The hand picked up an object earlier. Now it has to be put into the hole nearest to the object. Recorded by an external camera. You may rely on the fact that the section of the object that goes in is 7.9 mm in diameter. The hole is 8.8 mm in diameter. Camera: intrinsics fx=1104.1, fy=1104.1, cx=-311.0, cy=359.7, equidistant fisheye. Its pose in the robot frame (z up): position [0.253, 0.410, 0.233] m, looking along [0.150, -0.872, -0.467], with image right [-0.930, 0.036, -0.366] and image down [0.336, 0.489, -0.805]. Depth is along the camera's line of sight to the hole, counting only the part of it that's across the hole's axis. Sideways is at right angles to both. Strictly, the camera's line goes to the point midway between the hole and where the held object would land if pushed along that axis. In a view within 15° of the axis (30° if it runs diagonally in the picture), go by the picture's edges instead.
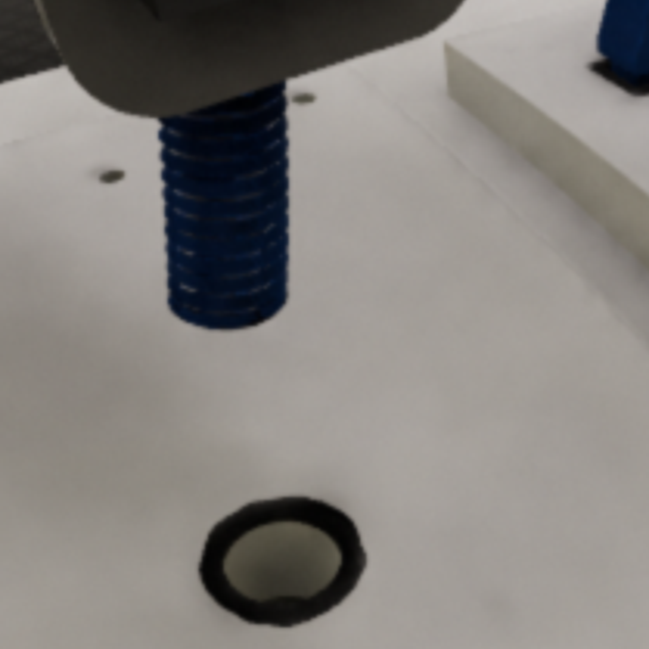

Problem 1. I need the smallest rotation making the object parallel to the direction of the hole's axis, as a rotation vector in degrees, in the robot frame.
[2, 6, 0]
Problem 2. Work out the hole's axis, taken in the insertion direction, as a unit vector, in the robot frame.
[0.00, 0.00, -1.00]
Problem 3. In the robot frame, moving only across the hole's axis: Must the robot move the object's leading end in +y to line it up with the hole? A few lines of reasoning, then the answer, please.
Move right ≈ 2.2 mm, along [-0.92, 0.40, 0.00]
Move away from the camera ≈ -2.9 mm, along [-0.40, -0.92, 0.00]
y: 2.2 × 0.4 + -2.9 × -0.92 = 3.5 mm
Answer: Yes
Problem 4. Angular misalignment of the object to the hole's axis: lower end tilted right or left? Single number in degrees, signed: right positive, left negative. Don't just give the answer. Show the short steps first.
Lower end at [227, 297]
10 mm back along its center line: [224, 153]
If it were straight, that would be at [205, 156]
The difference has a component of 19.1 px right
At about 16.32 px/mm, that's 19.1 / 16.32 = 1.2 mm
Its upper end leans asin(1.2 / 10) = 7° that way, so its lower end points left
Answer: -7
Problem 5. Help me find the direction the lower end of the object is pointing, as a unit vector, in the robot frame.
[0.11, -0.04, -0.99]
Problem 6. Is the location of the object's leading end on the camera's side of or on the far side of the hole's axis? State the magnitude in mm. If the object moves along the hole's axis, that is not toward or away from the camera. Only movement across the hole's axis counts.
Far side, 2.9 mm
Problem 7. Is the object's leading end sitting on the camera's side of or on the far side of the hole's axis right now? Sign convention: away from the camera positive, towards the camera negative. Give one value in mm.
2.9
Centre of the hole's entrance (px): [282, 557]
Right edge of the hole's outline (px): [341, 551]
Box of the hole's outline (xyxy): [223, 514, 340, 602]
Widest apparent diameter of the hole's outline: 119 px
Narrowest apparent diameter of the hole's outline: 88 px
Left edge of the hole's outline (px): [222, 562]
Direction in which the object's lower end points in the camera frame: [0.26, 0.82, 0.51]
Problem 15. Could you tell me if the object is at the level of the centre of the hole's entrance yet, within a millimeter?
No
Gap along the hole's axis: 20.7 mm
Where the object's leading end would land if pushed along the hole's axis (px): [252, 532]
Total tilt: 7°
